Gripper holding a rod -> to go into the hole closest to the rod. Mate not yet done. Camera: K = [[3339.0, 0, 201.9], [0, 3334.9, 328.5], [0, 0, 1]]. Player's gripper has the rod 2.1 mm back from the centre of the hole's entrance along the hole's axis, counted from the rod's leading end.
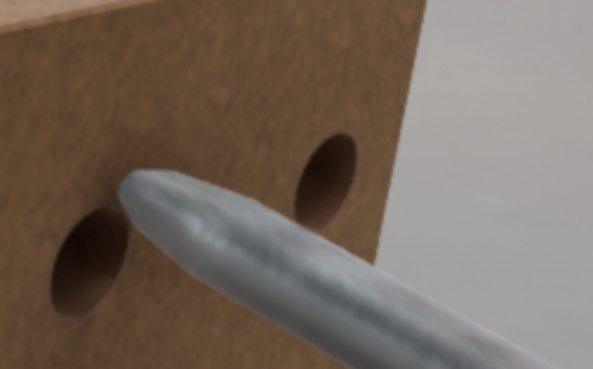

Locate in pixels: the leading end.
[131, 185]
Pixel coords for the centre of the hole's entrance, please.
[89, 262]
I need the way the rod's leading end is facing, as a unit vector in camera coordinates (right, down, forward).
[-0.79, -0.46, 0.42]
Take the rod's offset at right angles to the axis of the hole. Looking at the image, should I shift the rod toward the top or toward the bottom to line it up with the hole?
Shift it toward the bottom of the image.
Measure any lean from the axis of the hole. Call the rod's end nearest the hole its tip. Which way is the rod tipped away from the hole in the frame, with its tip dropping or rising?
rising
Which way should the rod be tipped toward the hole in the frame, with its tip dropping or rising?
dropping
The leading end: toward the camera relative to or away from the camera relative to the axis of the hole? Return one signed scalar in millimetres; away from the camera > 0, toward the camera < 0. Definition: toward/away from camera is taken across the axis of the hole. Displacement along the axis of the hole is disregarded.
0
